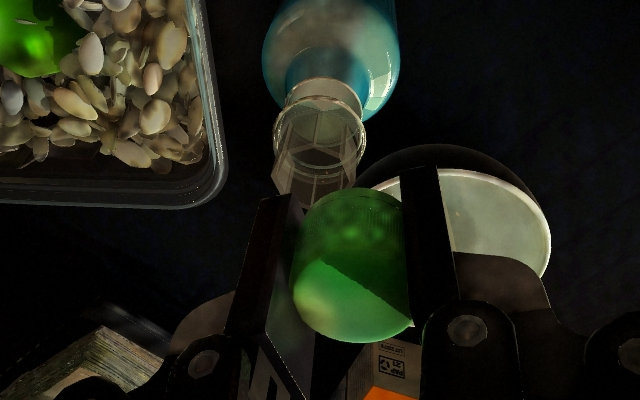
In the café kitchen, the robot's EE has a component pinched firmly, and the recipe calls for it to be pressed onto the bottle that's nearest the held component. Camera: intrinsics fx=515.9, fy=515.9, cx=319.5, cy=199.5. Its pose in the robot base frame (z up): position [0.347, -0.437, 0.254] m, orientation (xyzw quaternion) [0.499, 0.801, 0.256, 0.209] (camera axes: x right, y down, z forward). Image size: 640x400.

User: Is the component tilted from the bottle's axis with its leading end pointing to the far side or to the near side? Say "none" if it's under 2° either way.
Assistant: far side
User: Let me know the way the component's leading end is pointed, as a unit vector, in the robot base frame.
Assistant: [0.07, 0.06, -1.00]
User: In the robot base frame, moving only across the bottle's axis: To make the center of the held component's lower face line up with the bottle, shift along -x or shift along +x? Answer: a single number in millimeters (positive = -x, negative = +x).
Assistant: -5
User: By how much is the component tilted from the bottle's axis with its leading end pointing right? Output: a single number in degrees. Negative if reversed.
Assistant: 1.6
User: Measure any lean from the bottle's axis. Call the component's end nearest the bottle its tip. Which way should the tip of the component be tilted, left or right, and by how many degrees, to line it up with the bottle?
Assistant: Left, 1.6 degrees
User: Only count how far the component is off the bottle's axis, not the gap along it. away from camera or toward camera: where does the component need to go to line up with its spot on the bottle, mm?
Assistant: away from camera, 1 mm
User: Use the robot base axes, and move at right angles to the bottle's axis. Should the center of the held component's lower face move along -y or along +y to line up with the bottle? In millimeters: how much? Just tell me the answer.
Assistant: 11 mm -y
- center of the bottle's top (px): (312, 178)
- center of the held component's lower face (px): (359, 236)
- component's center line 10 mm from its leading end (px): (357, 267)
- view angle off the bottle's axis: 36.4°
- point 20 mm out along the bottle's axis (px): (304, 233)
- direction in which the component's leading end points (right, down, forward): [0.10, -0.55, 0.83]
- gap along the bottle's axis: 21 mm
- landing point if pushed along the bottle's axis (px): (361, 179)
